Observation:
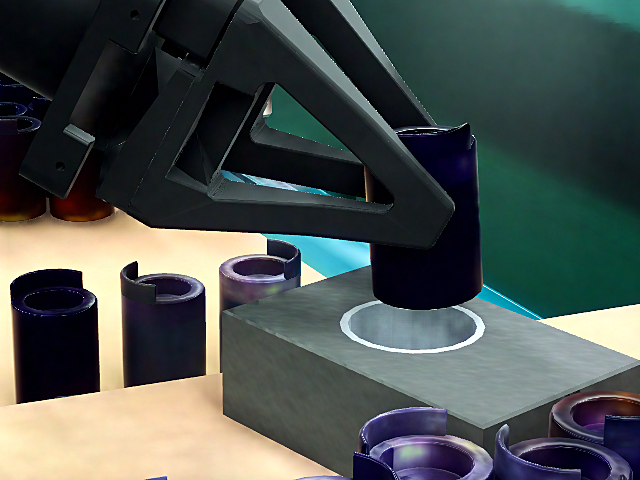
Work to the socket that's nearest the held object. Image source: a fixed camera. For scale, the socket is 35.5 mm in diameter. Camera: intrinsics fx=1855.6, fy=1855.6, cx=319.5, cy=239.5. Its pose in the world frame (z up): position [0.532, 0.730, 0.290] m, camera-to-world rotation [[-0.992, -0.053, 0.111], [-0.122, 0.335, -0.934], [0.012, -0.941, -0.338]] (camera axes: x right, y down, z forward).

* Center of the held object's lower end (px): [427, 290]
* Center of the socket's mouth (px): [412, 324]
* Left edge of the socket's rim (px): [347, 322]
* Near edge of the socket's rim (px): [411, 350]
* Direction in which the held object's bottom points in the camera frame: [0.07, 0.94, 0.35]
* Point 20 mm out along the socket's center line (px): [414, 257]
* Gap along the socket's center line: 9.9 mm
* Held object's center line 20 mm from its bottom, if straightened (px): [430, 221]
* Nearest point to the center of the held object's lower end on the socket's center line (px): [413, 291]
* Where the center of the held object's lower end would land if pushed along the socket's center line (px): [426, 323]

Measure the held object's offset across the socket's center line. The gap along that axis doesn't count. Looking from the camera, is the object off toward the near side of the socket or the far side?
Far side

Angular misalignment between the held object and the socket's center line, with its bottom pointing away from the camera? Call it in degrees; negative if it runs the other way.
1

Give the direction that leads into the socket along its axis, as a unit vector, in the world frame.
[0.00, 0.00, -1.00]

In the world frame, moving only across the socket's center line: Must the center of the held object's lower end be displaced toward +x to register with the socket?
Yes

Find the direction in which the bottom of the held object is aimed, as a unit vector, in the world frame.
[-0.08, -0.02, -1.00]

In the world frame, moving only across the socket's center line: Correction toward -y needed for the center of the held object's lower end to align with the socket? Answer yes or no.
No

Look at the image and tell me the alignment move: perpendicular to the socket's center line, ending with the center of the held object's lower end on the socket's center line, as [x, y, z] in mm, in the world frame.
[3.9, 1.5, 0.0]

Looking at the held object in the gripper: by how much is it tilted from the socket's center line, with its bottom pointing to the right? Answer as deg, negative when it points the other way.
5

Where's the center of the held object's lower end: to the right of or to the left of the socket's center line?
Right

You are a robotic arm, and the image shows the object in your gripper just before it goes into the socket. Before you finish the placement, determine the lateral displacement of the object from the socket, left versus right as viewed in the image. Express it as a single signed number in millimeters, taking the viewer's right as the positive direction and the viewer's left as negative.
+3.9 mm
